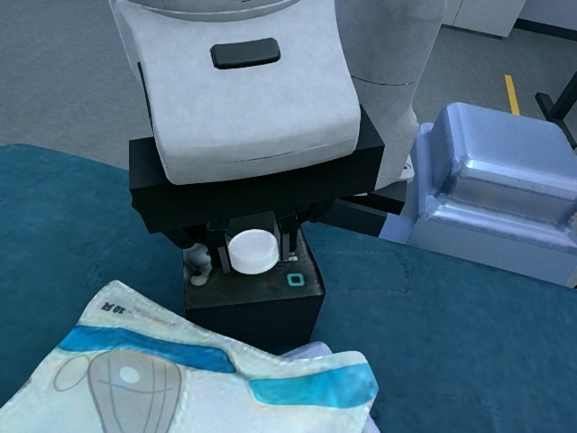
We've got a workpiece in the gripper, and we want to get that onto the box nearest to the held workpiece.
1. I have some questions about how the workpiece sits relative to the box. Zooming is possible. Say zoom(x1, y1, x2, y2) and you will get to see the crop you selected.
zoom(160, 150, 420, 410)
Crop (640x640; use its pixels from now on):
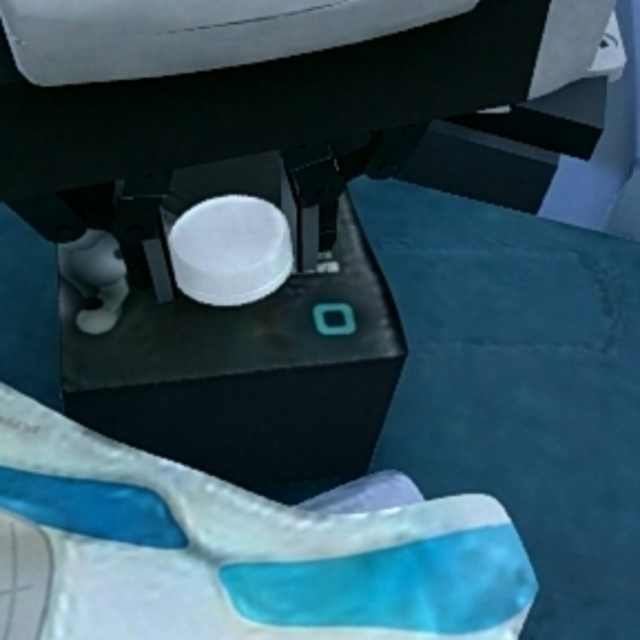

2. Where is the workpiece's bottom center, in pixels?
(233, 261)

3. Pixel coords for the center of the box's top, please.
(221, 248)

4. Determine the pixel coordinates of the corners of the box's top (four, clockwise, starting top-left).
(50, 151), (342, 137), (414, 357), (60, 394)

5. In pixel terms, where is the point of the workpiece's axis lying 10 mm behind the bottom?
(229, 238)

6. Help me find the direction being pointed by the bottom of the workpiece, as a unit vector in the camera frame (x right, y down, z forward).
[0.06, 0.79, 0.61]

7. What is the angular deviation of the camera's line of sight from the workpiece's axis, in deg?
47.6°

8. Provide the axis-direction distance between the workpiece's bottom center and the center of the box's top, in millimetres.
10 mm

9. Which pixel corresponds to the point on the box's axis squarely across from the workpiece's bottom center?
(223, 228)

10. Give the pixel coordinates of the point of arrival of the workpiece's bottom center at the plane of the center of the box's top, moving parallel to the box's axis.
(230, 281)

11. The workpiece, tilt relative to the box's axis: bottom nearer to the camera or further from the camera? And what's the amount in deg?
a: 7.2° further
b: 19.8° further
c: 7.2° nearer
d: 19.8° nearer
c

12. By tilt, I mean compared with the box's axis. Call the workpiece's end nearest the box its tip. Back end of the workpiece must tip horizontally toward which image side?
Right

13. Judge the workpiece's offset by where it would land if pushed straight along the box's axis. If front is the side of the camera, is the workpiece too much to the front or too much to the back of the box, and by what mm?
Too much to the front, 14 mm.

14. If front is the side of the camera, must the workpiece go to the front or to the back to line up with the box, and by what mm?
To the back, 14 mm.

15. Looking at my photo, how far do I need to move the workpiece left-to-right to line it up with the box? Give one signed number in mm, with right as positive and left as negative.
-4 mm

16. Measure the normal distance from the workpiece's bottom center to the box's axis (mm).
14 mm
